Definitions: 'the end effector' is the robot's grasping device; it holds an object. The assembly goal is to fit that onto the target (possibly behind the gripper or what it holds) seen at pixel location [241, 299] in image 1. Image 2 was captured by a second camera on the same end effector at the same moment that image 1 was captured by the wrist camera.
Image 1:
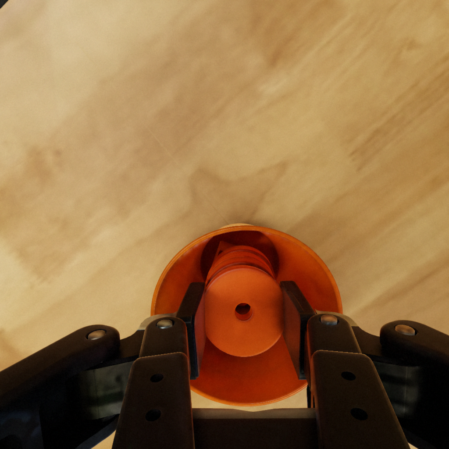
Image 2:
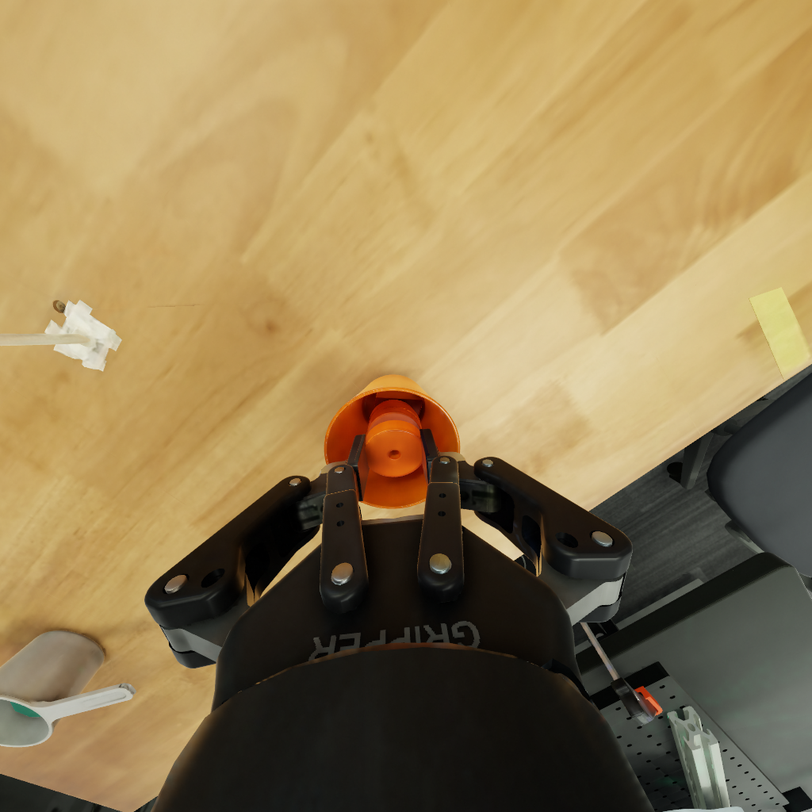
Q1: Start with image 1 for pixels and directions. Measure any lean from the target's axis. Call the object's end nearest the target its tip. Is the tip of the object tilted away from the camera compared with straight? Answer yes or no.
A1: yes
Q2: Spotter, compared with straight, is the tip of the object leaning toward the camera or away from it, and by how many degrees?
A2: Away from the camera, 12°
